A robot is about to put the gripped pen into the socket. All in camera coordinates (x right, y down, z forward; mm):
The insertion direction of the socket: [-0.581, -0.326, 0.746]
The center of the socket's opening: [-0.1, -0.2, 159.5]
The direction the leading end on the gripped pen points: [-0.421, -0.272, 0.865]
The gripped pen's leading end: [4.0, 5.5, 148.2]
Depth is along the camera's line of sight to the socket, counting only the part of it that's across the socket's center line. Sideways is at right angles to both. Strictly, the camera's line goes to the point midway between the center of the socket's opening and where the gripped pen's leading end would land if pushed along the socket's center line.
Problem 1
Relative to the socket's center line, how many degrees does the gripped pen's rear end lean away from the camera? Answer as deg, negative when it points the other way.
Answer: -12
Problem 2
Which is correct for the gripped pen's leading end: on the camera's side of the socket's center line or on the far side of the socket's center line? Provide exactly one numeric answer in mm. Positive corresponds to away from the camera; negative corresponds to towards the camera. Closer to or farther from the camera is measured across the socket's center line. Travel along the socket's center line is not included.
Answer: -2.8
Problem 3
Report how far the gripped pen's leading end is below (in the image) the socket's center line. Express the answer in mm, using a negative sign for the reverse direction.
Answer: 3.0
